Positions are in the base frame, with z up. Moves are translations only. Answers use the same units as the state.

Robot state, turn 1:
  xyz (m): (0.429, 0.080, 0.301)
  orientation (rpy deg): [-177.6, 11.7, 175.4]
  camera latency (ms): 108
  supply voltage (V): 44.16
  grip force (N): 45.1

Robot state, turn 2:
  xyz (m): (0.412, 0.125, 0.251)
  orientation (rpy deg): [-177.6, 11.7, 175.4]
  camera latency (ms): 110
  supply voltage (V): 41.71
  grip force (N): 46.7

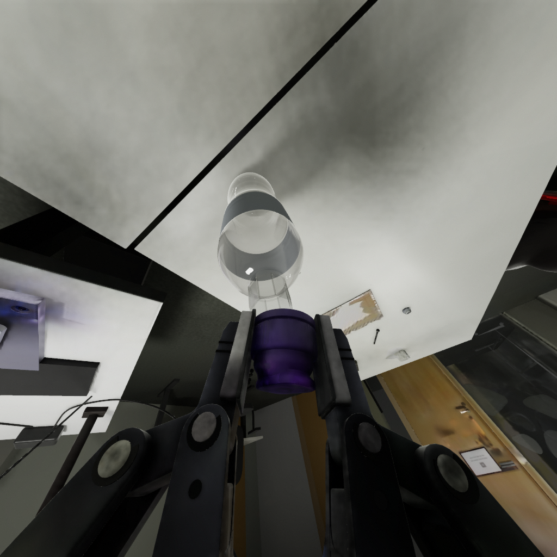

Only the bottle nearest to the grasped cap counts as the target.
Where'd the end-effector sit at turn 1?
(0.429, 0.080, 0.301)

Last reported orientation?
[-177.6, 11.7, 175.4]

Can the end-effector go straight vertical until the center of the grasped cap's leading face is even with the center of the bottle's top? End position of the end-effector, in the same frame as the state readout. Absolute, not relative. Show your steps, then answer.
Now at (0.412, 0.125, 0.251)
Move by (0.000, 0.000, -0.015)
x: 0.412 + 0.000 = 0.412
y: 0.125 + 0.000 = 0.125
z: 0.251 - 0.015 = 0.236
Final answer: (0.412, 0.125, 0.236)
